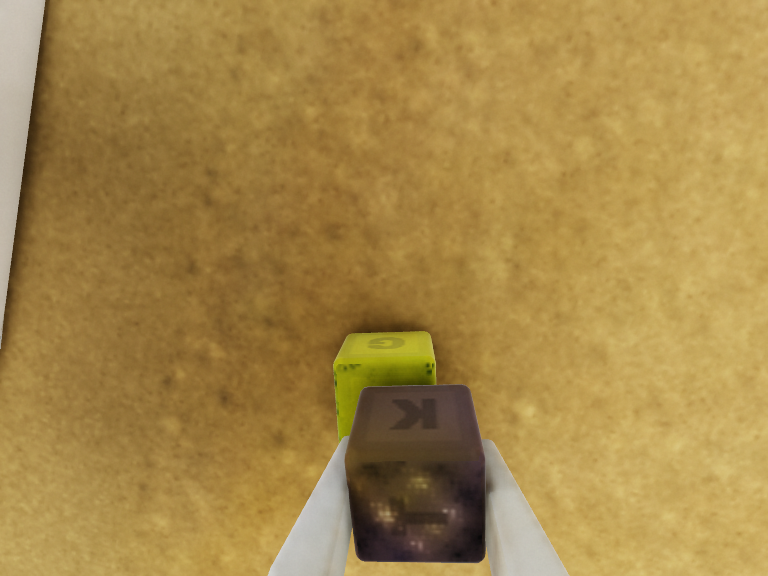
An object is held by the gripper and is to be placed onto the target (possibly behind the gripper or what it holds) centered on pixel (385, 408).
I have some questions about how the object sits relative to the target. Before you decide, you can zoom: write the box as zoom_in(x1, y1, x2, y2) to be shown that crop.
zoom_in(260, 306, 530, 576)
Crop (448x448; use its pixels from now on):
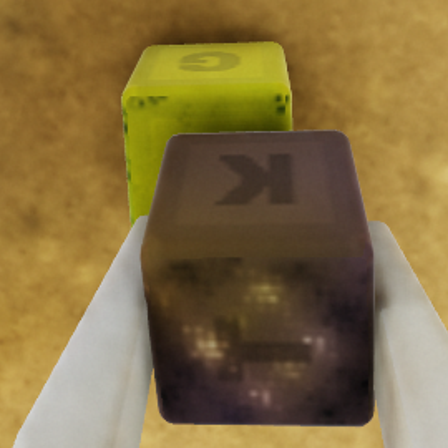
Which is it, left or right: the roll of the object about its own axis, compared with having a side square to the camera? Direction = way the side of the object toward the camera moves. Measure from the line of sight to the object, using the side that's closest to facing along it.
Left
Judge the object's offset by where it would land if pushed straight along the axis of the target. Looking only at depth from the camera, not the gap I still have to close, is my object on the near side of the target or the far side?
It's on the far side.
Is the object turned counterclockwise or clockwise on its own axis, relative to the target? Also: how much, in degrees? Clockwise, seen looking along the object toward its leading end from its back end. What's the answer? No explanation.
Counterclockwise, 1°
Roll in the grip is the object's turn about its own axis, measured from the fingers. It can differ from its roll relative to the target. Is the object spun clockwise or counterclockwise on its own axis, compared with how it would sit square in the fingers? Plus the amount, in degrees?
Counterclockwise, 3°
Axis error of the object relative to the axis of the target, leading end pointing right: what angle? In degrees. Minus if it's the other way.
1
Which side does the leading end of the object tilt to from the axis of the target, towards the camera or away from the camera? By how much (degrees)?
Towards, 8°
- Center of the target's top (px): (208, 170)
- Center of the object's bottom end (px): (260, 203)
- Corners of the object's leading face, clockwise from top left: (167, 129), (346, 125), (348, 274), (182, 275)
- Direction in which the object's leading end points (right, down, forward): [0.08, -0.30, 0.95]
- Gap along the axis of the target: 4.7 mm
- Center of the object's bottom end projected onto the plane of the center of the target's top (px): (260, 192)
